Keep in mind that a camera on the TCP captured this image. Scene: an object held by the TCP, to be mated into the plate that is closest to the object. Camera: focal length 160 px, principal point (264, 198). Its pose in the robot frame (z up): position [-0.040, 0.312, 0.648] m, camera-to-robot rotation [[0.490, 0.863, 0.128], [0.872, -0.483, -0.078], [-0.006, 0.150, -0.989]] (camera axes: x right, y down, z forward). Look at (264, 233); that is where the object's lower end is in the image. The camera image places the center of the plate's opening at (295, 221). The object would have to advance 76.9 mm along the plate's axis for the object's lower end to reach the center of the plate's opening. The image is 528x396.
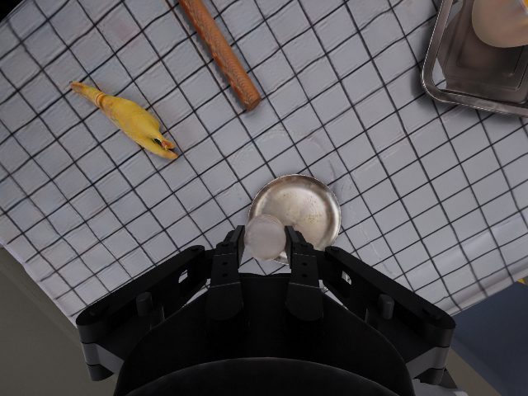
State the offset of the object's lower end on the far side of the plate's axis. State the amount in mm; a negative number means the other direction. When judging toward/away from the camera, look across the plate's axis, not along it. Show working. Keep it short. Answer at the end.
Leading end at (264, 233), plate at (295, 221)
Gap along the axis ≈ 76.9 mm
Pushed straight in, it lands at (264, 213)
Its miss has a component of 17.0 px nearer to the camera
Scale that way ≈ 0.66 px/mm
Offset = 17.0 / 0.66 = 25.8 mm
Answer: -25.8

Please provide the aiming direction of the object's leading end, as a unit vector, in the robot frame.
[-0.03, 0.03, -1.00]

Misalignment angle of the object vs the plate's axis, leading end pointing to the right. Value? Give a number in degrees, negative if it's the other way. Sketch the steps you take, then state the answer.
Leading end at (264, 233)
20 mm back along its center line: (264, 242)
If it were straight, that would be at (264, 241)
The difference has a component of 0.4 px to the left
At about 1.15 px/mm, that's 0.4 / 1.15 = 0.3 mm
Its tail end leans asin(0.3 / 20) = 1° that way, so its leading end points to the right
Answer: +1

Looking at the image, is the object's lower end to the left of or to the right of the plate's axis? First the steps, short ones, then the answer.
Leading end at (264, 233), plate at (295, 221)
Gap along the axis ≈ 76.9 mm
Pushed straight in, it lands at (264, 213)
Its miss has a component of 26.1 px to the left
Scale that way ≈ 0.68 px/mm
Offset = 26.1 / 0.68 = 38.4 mm
Answer: Left

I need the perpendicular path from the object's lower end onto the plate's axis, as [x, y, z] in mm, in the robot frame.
[32.1, 33.3, 0.0]

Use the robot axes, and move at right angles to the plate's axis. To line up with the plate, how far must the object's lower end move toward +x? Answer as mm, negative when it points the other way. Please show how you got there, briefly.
Move to the right ≈ 38.3 mm, along [0.17, 0.98, 0.00]
Move further from the camera ≈ 25.8 mm, along [0.98, -0.17, 0.00]
x: 38.3 × 0.17 + 25.8 × 0.98 = 31.8 mm
Answer: +31.8

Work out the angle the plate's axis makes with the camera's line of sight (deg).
20

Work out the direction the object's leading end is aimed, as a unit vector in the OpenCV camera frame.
[0.01, -0.19, 0.98]

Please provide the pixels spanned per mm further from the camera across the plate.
0.7
